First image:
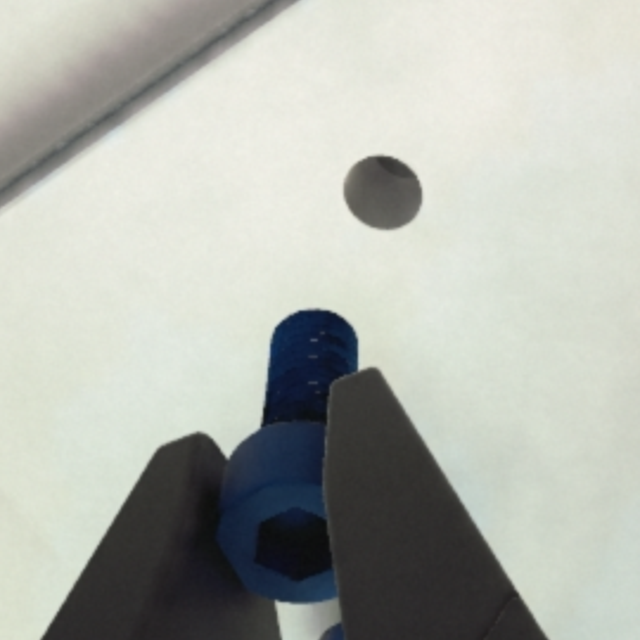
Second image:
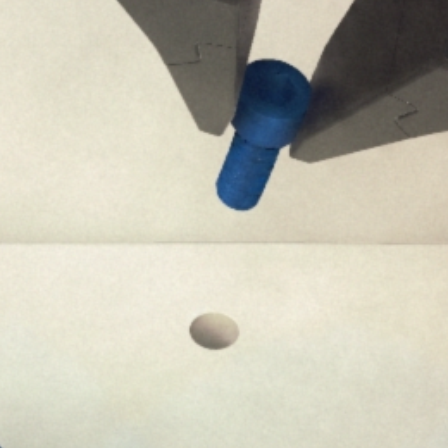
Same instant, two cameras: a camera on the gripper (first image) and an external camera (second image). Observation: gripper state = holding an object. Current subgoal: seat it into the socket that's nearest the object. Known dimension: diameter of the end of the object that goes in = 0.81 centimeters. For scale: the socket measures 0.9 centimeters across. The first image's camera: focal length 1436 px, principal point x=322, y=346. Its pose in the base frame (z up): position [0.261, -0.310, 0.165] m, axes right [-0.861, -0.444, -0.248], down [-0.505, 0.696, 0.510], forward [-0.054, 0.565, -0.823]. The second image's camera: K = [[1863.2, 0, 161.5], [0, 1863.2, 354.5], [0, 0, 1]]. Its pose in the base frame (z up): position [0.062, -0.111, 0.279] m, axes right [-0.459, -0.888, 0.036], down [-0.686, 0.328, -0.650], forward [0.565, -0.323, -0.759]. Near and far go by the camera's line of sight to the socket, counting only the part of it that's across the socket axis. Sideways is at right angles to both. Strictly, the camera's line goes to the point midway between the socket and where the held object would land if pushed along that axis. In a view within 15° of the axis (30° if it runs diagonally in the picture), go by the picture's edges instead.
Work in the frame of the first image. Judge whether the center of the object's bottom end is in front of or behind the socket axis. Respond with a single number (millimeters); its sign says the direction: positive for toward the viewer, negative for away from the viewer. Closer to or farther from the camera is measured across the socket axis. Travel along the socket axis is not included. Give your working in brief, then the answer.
The first image: leading end at x=314, y=342, socket at x=382, y=193
The second image: leading end at x=237, y=192, socket at x=214, y=330
Let g be the gap along the axis, d the offset away from the first image's camera, and s the offset to the right in the first image
s ≈ 0.6 mm
In the first image it looks 15.0 mm out along the axis: 0.47 g + 0.88 d = 15.0
In the second image it looks 23.9 mm out along the axis: 0.66 g - 0.45 d - 0.6 s = 23.9
Solving: g = 35.5 mm, d = -1.9 mm
So: 1.9
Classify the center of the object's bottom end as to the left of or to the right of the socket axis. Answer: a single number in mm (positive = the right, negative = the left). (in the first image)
0.6
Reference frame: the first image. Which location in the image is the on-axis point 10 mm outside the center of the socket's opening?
x=362, y=232
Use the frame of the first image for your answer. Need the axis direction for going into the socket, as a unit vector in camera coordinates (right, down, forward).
[0.25, -0.51, 0.82]
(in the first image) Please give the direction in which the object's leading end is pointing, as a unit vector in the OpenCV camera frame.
[0.05, -0.55, 0.83]
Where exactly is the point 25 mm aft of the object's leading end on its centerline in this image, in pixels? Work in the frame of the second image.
x=271, y=99
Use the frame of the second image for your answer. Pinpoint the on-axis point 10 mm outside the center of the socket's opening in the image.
x=217, y=293
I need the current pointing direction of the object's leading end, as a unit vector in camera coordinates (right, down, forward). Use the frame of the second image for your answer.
[-0.18, 0.52, 0.83]
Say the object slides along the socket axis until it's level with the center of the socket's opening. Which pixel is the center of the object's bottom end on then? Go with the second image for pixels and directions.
x=224, y=328
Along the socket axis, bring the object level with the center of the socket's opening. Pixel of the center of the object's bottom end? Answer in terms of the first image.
x=393, y=182
